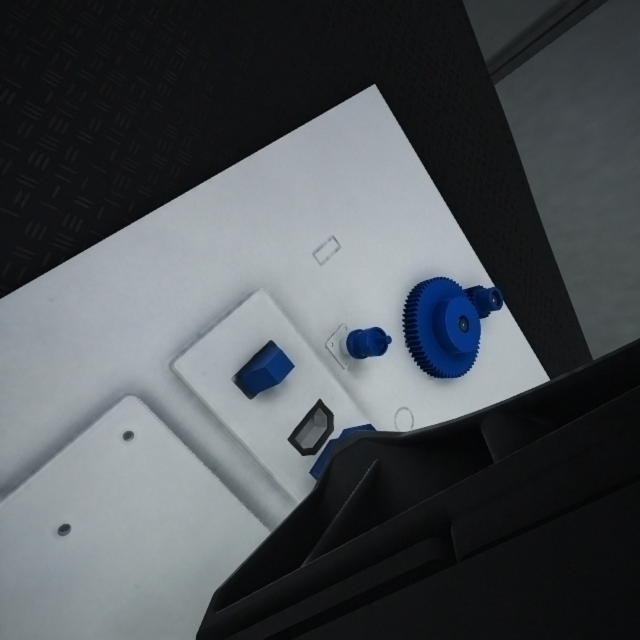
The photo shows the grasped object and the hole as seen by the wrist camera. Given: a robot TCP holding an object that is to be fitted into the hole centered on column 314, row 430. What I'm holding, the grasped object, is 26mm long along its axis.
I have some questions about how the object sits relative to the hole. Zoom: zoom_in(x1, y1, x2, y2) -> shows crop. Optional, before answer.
zoom_in(200, 370, 370, 540)
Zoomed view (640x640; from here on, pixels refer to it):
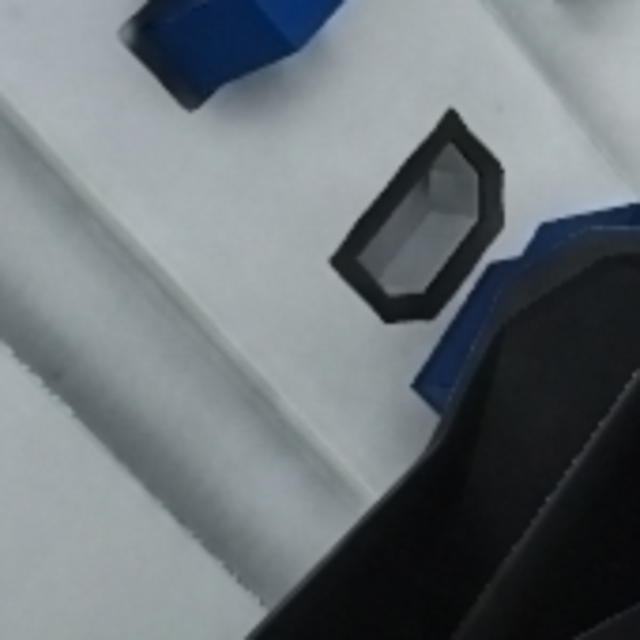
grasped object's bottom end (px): (475, 347)
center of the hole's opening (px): (431, 226)
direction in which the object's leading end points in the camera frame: [-0.56, 0.35, 0.75]
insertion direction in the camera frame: [-0.56, 0.16, 0.82]

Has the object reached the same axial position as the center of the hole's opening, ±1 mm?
no
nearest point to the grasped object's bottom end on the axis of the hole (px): (494, 235)
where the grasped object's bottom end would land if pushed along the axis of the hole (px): (412, 330)

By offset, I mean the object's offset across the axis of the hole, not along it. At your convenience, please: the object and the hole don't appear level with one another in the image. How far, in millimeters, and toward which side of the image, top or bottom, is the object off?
Toward the bottom, 11.7 mm

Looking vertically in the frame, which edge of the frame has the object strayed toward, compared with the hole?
The bottom edge
